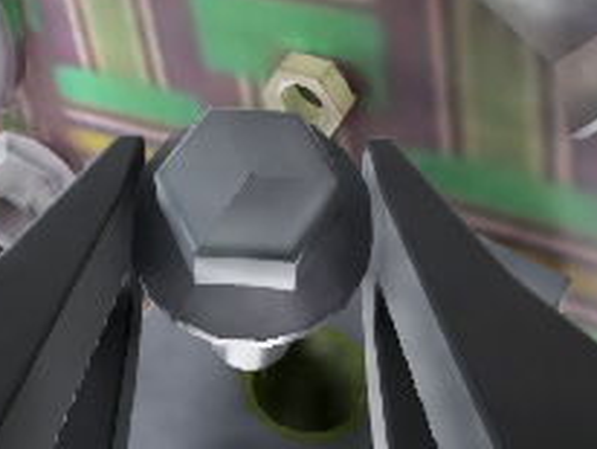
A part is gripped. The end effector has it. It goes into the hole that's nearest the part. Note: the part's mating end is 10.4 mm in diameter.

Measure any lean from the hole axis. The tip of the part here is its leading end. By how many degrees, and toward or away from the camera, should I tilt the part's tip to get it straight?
15.9 degrees, toward the camera.
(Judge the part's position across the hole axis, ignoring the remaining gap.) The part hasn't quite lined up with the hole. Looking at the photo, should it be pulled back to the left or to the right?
It should be pulled back to the right.
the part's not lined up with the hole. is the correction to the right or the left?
to the right
